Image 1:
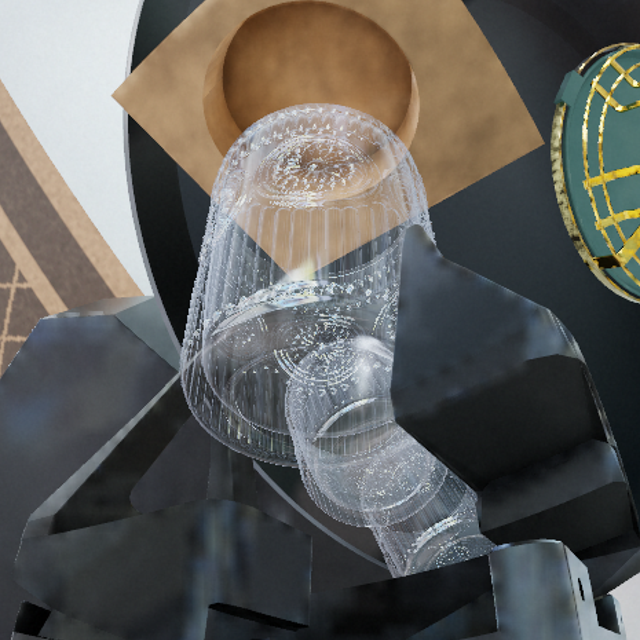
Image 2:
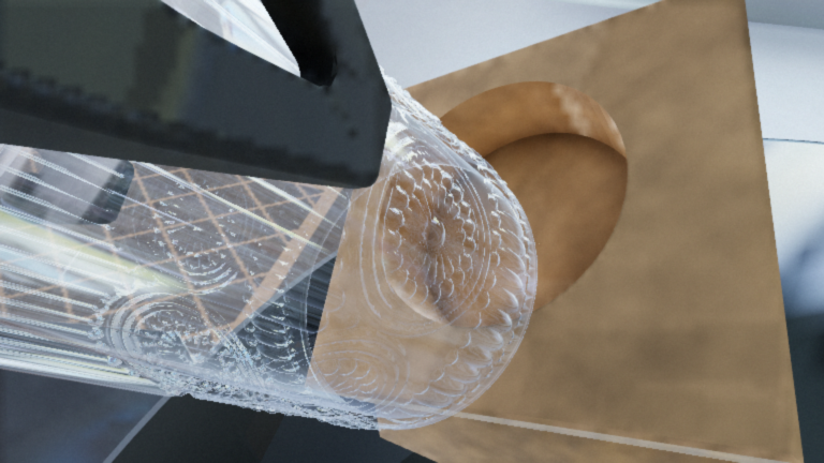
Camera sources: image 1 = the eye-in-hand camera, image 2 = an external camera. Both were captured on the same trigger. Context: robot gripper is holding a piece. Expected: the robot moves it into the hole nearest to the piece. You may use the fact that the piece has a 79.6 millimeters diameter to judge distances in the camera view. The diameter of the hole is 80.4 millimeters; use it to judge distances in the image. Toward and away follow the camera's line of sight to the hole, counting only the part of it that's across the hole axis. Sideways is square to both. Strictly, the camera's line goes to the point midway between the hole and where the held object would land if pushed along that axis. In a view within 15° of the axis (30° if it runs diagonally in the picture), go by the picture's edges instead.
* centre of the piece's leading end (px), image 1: [318, 198]
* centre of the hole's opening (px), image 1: [308, 108]
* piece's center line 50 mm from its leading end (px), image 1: [318, 282]
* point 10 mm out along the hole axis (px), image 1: [306, 117]
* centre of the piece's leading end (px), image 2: [404, 281]
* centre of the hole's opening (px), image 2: [483, 194]
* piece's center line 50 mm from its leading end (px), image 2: [271, 215]
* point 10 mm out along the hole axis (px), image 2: [467, 178]
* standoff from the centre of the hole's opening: 8 mm
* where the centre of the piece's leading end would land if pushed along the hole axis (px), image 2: [418, 289]
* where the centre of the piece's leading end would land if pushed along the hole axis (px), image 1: [320, 189]
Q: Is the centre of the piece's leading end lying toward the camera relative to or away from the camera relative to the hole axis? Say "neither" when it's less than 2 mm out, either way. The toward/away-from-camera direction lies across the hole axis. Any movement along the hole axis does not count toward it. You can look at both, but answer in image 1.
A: away
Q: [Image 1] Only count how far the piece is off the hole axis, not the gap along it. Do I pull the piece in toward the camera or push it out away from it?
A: Pull it in toward the camera, 33 mm.
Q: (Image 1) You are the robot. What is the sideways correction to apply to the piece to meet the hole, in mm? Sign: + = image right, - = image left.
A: -11 mm
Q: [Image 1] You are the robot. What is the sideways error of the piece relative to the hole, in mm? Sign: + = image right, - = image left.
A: +11 mm
